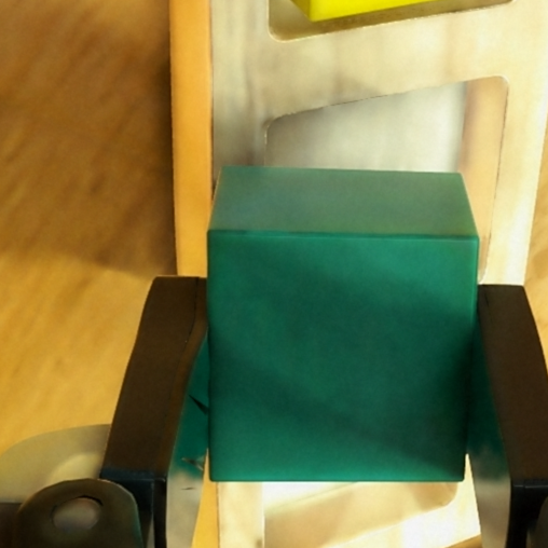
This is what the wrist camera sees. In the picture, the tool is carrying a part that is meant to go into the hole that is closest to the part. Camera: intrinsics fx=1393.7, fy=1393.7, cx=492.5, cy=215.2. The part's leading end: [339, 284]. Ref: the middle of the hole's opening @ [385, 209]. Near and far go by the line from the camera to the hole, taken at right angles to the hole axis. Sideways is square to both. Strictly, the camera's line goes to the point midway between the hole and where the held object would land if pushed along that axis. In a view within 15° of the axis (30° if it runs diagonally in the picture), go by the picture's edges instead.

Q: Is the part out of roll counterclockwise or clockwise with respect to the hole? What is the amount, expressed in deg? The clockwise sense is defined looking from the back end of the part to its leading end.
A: 2° clockwise

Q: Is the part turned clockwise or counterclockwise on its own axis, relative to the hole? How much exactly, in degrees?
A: 2° clockwise

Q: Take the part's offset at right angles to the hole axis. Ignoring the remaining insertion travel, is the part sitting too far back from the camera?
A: No.

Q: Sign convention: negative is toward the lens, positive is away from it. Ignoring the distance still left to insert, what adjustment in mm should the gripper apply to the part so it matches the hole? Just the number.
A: 6.7

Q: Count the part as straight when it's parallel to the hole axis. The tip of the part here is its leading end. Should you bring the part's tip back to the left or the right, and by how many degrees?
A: The left, 12°

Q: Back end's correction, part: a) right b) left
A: a

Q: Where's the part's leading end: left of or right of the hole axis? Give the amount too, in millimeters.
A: 11.5 mm left

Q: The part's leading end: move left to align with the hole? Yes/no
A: no

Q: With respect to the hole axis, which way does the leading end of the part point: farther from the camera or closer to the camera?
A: farther

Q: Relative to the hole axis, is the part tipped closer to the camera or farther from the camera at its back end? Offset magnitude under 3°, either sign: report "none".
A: closer
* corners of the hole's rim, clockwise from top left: [265, 117], [512, 71], [483, 285], [261, 344]
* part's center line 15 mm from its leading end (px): [340, 332]
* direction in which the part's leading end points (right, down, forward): [-0.11, -0.36, 0.93]
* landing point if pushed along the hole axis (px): [301, 231]
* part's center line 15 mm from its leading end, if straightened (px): [388, 351]
